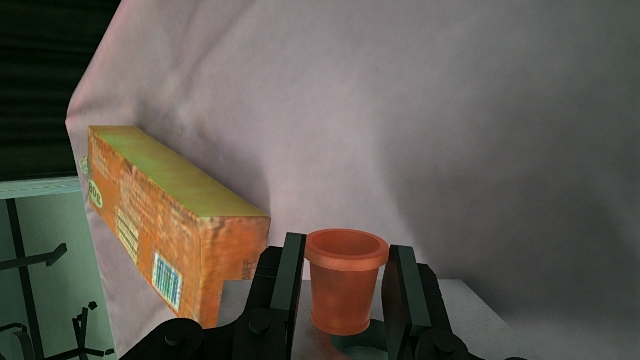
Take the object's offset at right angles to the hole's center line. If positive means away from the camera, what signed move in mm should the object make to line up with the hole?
-7 mm

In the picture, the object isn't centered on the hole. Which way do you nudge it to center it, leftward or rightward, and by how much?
Rightward, 11 mm
